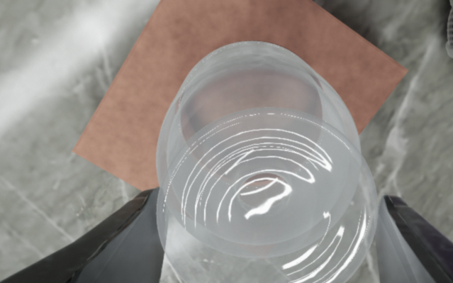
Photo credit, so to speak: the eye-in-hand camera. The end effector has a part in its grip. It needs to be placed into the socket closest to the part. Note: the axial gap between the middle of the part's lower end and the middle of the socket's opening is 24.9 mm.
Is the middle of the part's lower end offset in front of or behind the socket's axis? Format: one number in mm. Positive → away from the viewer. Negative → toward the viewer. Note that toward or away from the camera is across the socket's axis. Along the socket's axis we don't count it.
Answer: -5.4

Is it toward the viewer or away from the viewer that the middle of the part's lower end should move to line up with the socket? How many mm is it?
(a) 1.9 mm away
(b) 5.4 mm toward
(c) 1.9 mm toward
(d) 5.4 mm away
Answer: d

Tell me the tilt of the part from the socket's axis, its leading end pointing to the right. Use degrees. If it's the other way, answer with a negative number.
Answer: -1

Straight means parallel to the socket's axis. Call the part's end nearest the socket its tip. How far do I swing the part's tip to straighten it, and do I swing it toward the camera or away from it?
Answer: 4°, toward the camera

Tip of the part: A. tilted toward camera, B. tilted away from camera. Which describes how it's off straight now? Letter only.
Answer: B

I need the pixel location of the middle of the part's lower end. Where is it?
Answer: [251, 118]

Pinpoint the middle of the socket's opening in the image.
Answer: [252, 114]

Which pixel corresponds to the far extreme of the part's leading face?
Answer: [259, 190]

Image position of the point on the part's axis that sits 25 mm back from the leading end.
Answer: [254, 132]

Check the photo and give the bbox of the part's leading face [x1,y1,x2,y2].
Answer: [175, 40, 327, 190]

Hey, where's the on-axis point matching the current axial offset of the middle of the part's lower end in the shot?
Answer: [254, 130]
